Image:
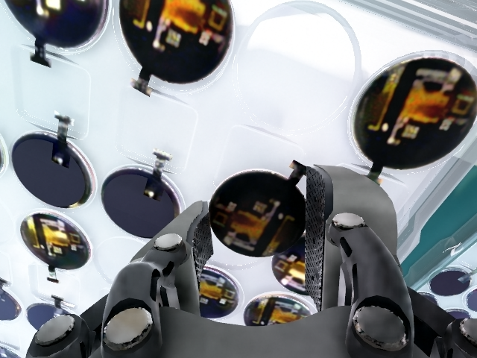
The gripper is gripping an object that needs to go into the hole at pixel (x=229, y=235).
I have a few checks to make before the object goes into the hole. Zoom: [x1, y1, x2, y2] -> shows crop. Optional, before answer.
[140, 50, 390, 300]
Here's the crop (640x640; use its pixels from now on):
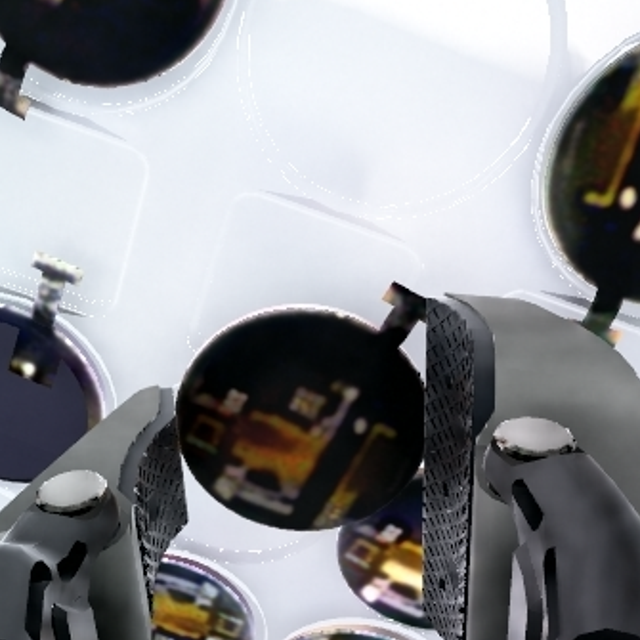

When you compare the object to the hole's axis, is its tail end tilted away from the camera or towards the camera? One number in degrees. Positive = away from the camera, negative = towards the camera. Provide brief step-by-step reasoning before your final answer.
Leading end at (301, 420)
10 mm back along its center line: (300, 450)
If it were straight, that would be at (296, 453)
The difference has a component of 3.7 px towards the camera
At about 4.78 px/mm, that's 3.7 / 4.78 = 0.8 mm
Its tail end leans asin(0.8 / 10) = 5° that way, so its leading end points away from the camera
Answer: -5

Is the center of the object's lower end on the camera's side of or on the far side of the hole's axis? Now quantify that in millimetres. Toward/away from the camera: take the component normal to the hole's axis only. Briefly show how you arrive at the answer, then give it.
Leading end at (301, 420), hole at (229, 475)
Gap along the axis ≈ 11.5 mm
Pushed straight in, it lands at (305, 387)
Its miss has a component of 102.0 px towards the camera
Scale that way ≈ 3.97 px/mm
Offset = 102.0 / 3.97 = 25.7 mm
Answer: camera's side, 25.7 mm
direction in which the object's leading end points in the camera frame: [0.07, -0.39, 0.92]
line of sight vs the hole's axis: 40°
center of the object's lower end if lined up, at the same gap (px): (220, 511)
